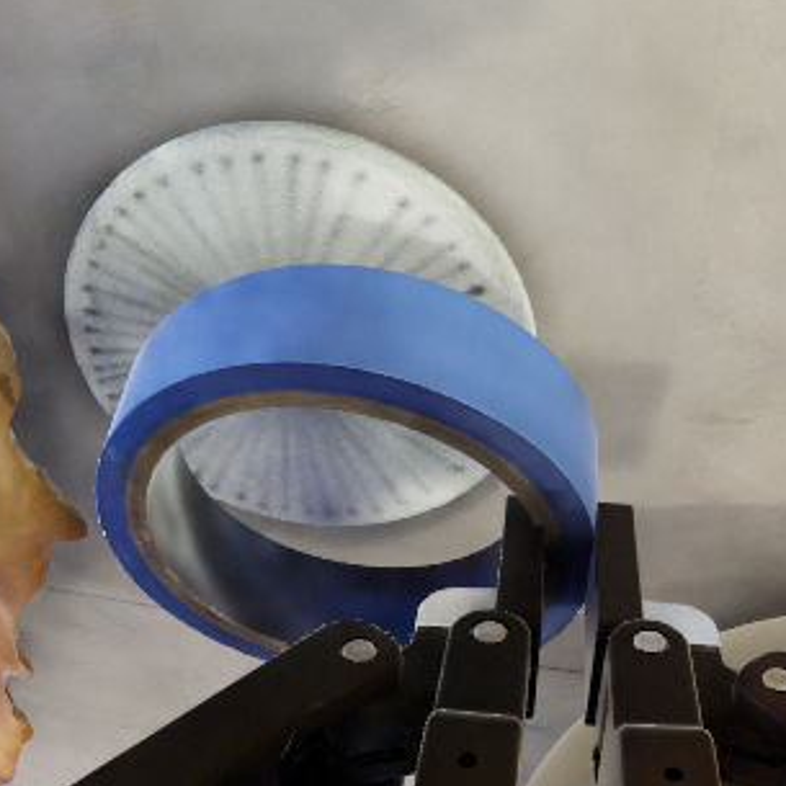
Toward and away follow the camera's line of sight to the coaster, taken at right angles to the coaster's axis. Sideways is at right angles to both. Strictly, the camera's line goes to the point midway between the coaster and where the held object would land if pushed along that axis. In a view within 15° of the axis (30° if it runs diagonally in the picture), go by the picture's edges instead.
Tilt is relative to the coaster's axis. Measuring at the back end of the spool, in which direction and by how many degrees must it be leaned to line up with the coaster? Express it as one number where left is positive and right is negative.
+5°
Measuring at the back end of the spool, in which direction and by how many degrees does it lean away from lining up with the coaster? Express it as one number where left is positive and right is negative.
-5°
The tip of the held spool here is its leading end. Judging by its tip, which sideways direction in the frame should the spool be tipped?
Right
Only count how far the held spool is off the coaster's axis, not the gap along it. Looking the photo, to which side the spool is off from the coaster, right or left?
Right
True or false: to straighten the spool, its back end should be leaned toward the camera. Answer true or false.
true
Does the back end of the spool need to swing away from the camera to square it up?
No
